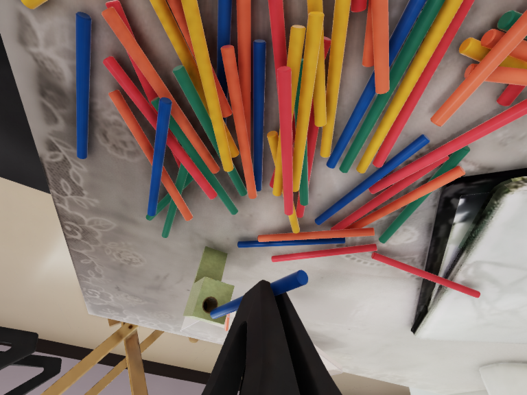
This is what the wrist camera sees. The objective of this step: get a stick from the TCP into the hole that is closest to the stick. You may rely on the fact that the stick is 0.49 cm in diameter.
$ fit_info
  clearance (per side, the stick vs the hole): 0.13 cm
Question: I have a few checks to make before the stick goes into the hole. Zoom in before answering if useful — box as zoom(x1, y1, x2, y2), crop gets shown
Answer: zoom(160, 260, 260, 360)
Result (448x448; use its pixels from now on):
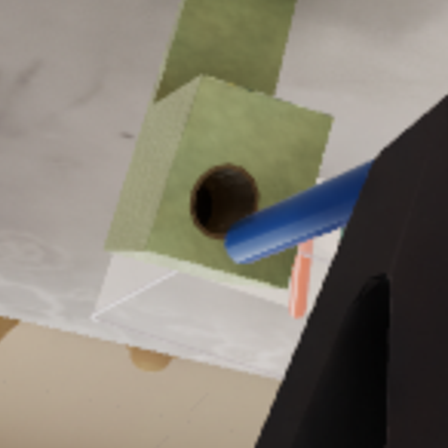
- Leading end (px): (243, 241)
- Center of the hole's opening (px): (224, 201)
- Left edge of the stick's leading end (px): (223, 241)
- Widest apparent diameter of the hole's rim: 67 px
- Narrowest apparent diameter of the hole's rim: 59 px
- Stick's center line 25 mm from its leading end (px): (336, 203)
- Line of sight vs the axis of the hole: 12 degrees
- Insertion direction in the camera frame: [-0.39, 0.38, 0.84]
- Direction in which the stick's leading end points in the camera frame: [-0.52, 0.48, 0.71]
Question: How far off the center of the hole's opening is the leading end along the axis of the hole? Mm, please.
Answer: Can't tell exactly from nearly end-on: about 0 to 8 mm. A side view would help.
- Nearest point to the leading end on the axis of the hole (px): (236, 199)
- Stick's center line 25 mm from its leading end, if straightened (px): (300, 240)
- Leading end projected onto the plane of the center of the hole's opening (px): (231, 242)
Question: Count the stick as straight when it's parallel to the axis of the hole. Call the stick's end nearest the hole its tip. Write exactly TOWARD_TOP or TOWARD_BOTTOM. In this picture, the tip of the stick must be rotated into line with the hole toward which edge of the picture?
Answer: TOWARD_TOP
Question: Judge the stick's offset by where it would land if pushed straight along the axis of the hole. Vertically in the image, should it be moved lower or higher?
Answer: Higher
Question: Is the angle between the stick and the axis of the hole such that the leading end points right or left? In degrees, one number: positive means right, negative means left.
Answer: -8
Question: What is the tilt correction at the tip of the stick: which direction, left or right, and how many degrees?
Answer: Right, 8°
